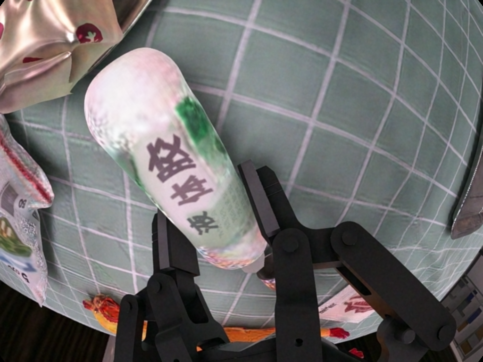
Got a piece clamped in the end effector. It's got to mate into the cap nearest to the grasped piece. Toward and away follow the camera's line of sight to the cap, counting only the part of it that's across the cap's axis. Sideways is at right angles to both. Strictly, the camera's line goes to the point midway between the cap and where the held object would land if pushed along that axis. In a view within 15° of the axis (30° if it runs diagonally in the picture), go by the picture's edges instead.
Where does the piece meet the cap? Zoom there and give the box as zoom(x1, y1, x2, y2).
zoom(190, 180, 340, 330)
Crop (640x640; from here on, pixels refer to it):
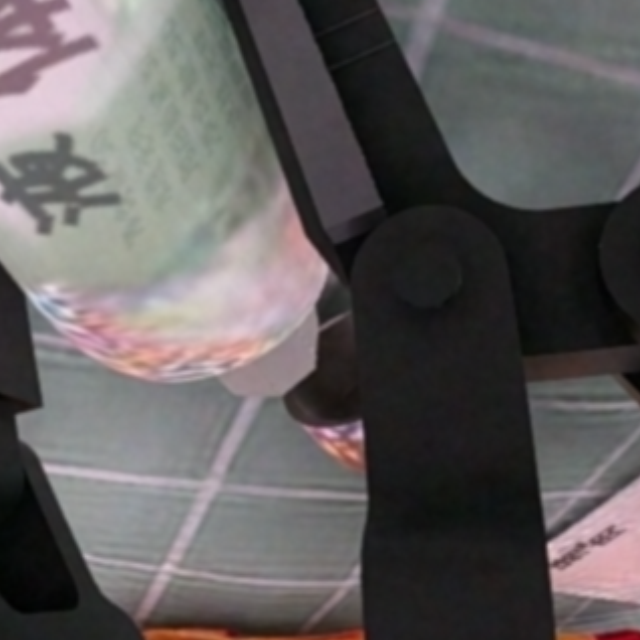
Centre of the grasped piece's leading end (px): (269, 341)
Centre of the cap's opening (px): (348, 367)
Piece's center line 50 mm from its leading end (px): (89, 122)
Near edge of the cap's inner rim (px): (378, 406)
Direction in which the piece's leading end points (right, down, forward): [0.41, 0.72, 0.56]
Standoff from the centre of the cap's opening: 13 mm
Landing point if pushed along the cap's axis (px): (305, 389)

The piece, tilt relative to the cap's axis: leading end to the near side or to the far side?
Far side

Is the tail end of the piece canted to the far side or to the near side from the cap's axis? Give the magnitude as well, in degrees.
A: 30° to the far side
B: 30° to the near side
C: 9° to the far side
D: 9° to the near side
D
